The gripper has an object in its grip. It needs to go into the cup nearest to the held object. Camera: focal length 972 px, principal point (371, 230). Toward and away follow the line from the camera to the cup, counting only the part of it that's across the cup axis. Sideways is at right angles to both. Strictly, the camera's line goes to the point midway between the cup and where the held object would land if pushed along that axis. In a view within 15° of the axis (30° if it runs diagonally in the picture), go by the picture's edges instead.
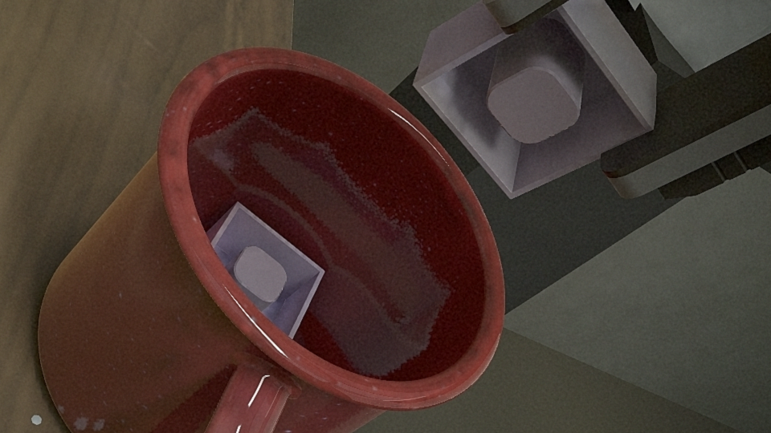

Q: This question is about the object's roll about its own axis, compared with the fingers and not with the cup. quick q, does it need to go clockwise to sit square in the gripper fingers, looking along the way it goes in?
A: yes
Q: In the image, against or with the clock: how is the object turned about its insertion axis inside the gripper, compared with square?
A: against the clock
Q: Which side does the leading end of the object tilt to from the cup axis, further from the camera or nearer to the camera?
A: Nearer
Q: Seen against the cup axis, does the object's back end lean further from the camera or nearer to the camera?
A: Further
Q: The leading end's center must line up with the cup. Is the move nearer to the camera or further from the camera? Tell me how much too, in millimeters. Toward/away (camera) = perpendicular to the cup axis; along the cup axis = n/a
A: Nearer, 0.6 mm
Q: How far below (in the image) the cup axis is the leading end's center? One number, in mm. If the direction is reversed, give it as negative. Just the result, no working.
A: 0.9
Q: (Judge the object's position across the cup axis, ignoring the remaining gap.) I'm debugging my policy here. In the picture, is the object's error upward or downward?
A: Downward
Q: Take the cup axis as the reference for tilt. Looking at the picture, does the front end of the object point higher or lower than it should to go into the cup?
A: higher
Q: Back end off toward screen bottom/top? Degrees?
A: Toward screen bottom, 11°
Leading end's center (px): (469, 115)
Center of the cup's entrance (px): (353, 210)
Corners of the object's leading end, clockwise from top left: (429, 31), (520, 142), (510, 200), (411, 84)
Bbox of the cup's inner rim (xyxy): [187, 61, 490, 381]
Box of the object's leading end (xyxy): [411, 31, 520, 200]
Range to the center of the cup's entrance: 21.6 cm
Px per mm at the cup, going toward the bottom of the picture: 4.5
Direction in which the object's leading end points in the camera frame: [-0.74, 0.36, 0.56]
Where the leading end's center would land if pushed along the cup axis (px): (357, 212)
